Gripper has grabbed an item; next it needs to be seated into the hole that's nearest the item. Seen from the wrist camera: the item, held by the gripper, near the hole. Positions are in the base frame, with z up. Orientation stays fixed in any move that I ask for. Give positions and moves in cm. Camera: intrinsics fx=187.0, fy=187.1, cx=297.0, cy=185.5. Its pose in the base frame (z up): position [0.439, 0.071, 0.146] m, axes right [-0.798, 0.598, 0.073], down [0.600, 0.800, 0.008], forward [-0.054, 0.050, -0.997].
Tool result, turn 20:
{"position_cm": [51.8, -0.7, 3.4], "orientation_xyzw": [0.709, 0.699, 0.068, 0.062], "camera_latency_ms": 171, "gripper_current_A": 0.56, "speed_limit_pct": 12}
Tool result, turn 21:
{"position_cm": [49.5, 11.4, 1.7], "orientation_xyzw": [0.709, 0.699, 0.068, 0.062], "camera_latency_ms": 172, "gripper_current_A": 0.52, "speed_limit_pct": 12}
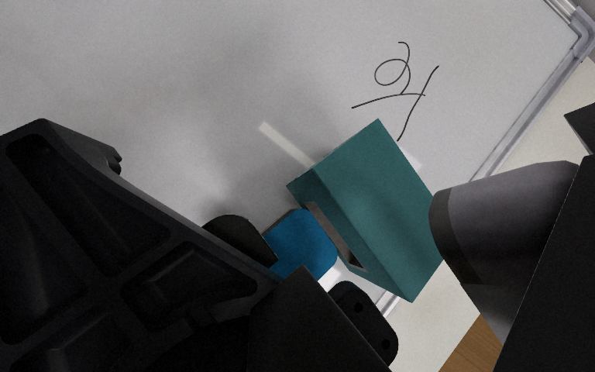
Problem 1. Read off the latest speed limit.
12%

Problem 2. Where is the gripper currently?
[49.5, 11.4, 1.7]

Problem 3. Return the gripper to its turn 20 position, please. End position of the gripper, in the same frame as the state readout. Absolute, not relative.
[51.8, -0.7, 3.4]

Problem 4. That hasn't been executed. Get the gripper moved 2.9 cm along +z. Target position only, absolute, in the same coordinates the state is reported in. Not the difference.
[49.5, 11.4, 4.6]
